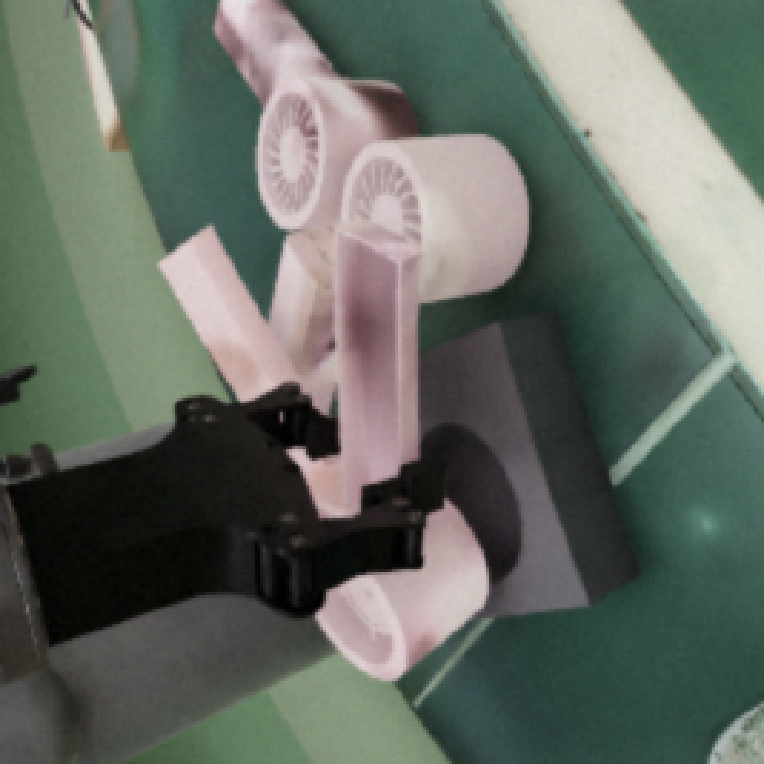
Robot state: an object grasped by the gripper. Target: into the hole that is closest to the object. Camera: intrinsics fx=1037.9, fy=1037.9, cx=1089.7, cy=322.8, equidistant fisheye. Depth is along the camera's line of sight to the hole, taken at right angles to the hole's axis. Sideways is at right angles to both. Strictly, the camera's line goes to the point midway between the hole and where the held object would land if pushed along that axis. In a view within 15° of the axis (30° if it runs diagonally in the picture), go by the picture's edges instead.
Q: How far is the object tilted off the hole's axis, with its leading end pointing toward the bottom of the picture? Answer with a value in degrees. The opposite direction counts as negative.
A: -9

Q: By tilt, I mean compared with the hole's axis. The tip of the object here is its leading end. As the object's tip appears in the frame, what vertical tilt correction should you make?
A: Tip tilted down

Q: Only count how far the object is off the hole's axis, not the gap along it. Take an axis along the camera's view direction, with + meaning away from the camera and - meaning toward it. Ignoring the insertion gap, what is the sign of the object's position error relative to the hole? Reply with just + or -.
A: +

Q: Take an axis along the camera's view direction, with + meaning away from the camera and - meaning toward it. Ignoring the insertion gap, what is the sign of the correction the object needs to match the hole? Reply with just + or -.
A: -

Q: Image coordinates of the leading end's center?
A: [433, 547]

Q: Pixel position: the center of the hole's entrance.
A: [464, 505]

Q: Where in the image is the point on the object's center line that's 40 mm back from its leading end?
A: [363, 598]

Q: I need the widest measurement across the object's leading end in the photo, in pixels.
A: 156 px

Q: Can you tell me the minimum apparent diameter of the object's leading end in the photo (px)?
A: 79 px

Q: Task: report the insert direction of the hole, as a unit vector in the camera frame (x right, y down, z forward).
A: [0.24, -0.16, 0.96]

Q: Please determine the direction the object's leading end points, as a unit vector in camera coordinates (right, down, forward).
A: [0.21, -0.31, 0.93]

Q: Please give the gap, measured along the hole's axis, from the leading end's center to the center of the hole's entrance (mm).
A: 8 mm

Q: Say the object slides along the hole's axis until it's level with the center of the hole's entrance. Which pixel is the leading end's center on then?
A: [447, 541]
